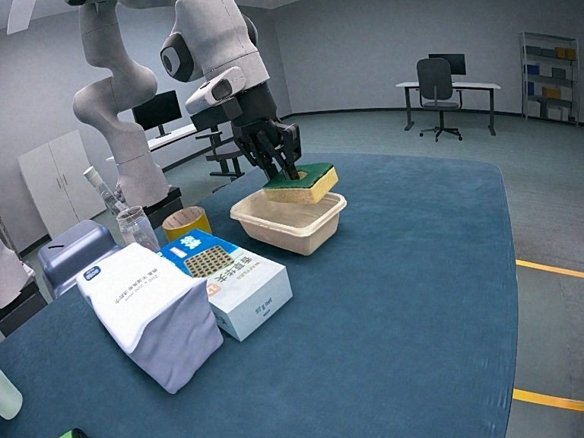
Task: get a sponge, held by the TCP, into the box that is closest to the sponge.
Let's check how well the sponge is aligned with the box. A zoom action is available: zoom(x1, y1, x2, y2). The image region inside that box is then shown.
zoom(140, 50, 410, 320)
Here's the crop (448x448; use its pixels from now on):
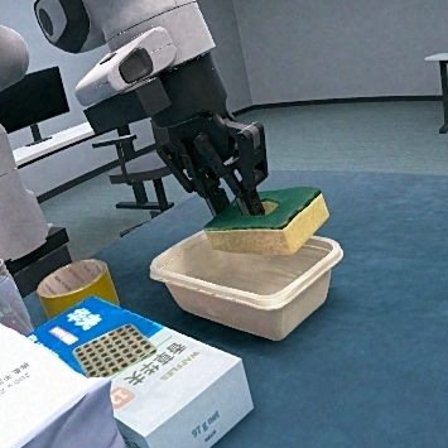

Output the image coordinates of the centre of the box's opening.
(240,255)

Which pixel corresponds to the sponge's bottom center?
(267,233)

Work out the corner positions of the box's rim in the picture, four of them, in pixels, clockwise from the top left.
(147,266), (219,225), (340,244), (271,300)

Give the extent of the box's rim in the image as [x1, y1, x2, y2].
[147, 225, 340, 300]

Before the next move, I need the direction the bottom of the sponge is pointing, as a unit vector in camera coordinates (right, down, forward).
[0.37, 0.78, 0.50]

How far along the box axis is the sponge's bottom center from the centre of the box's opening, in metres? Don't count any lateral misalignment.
0.0170 m

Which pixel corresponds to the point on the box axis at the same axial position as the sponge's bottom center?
(236,240)

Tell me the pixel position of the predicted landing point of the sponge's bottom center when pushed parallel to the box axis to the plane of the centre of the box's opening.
(270,248)

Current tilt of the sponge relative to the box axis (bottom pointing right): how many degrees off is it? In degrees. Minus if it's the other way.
12

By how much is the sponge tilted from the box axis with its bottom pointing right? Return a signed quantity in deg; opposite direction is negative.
12

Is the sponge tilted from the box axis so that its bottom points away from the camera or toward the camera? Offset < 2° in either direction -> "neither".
Away

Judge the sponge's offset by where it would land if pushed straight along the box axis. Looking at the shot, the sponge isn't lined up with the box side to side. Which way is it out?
Right

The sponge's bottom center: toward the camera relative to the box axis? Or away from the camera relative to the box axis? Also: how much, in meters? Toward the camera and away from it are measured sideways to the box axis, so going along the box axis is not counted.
Hard to tell from this view: probably between 0.0030 m toward and 0.0110 m away. I'd look again from closer, or from another side.
